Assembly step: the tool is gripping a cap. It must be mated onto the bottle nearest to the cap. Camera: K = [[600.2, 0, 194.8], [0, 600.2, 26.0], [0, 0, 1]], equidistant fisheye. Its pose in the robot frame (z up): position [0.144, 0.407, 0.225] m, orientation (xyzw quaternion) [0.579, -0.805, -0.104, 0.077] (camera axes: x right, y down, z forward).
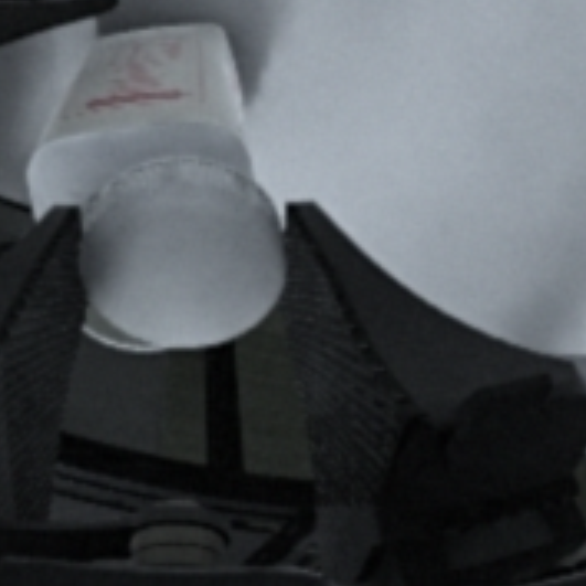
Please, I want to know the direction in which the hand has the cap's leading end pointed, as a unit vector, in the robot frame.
[-0.02, 0.01, -1.00]

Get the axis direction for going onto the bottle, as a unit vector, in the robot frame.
[0.00, 0.00, -1.00]

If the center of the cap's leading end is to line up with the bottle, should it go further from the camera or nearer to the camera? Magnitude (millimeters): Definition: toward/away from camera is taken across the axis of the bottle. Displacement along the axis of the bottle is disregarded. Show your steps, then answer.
Leading end at (183,243), bottle at (138,296)
Gap along the axis ≈ 2.6 mm
Pushed straight on, it lands at (184,235)
Its miss has a component of 64.1 px nearer to the camera
Scale that way ≈ 3.64 px/mm
Offset = 64.1 / 3.64 = 17.6 mm
Answer: 17.6 mm further

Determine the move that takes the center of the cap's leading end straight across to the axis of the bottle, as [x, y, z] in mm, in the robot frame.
[-12.7, 14.9, 0.0]

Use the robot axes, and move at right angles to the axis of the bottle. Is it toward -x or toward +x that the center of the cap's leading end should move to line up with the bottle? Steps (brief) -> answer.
Move to the right ≈ -8.6 mm, along [-0.40, -0.92, 0.00]
Move further from the camera ≈ 17.6 mm, along [-0.92, 0.40, 0.00]
x: -8.6 × -0.4 + 17.6 × -0.92 = -12.8 mm
Answer: -x

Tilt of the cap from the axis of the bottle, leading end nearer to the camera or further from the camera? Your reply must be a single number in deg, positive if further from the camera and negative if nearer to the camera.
1

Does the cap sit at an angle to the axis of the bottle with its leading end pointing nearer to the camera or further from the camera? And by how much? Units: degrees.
1° further

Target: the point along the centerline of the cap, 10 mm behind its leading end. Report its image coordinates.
(183,272)

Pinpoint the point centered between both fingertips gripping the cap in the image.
(183,243)

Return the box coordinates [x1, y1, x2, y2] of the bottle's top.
[58, 231, 219, 351]

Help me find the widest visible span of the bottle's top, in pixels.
162

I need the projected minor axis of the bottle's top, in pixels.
119

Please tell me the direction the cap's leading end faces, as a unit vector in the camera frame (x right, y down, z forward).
[-0.01, -0.23, 0.97]

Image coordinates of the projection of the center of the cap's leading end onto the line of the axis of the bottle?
(137,304)
